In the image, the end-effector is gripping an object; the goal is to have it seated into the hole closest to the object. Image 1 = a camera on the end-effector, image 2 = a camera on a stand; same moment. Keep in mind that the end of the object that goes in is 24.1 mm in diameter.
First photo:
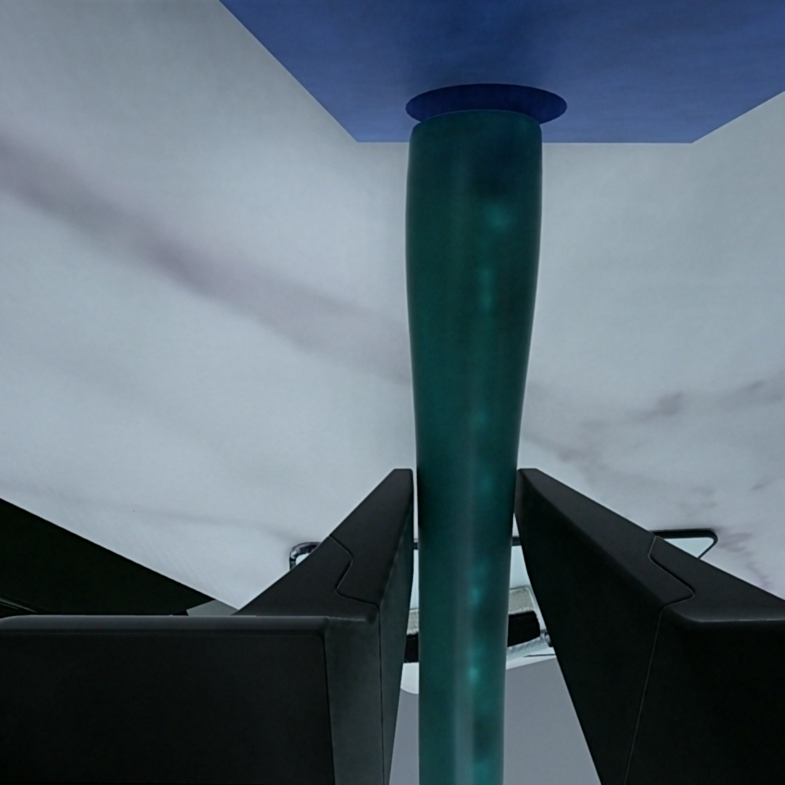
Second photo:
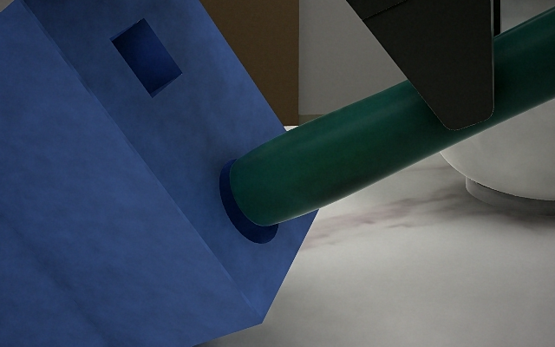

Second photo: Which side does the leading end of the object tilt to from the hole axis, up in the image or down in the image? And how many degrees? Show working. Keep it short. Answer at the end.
Leading end at [250, 193]
50 mm back along its center line: [397, 123]
If it were straight, that would be at [395, 126]
The difference has a component of 1.8 px up in the image
At about 3.82 px/mm, that's 1.8 / 3.82 = 0.5 mm
Its tail end leans asin(0.5 / 50) = 1° that way, so its leading end points down in the image
So: down, 1 degree

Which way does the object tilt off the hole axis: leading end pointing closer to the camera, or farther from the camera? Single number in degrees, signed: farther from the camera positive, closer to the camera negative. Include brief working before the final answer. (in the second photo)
Leading end at [250, 193]
50 mm back along its center line: [397, 123]
If it were straight, that would be at [395, 126]
The difference has a component of 3.6 px farther from the camera
At about 1.33 px/mm, that's 3.6 / 1.33 = 2.7 mm
Its tail end leans asin(2.7 / 50) = 3° that way, so its leading end points closer to the camera
So: -3

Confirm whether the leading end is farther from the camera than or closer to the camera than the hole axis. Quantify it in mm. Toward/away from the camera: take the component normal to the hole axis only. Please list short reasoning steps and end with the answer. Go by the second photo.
The second photo: leading end at [250, 193], hole at [250, 200]
The first photo: leading end at [474, 124], hole at [484, 110]
Let g be the gap along the axis, d the offset away from the second photo's camera, and s the offset downward in the second photo
s ≈ -1.9 mm
In the second photo it looks 1.0 mm out along the axis: 0.83 g + 0.56 d = 1.0
In the first photo it looks -1.5 mm across the axis (right is positive): 0.95 d - 0.31 s = -1.5
Solving: g = 2.7 mm, d = -2.2 mm
So: closer, 2.2 mm
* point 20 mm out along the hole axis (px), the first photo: [475, 231]
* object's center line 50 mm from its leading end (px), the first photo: [468, 406]
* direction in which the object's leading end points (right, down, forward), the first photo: [-0.02, -0.97, -0.25]
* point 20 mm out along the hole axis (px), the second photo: [302, 176]
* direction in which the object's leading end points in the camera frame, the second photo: [-0.79, 0.39, 0.47]
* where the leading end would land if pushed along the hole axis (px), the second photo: [244, 196]
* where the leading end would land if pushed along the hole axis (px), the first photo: [475, 106]
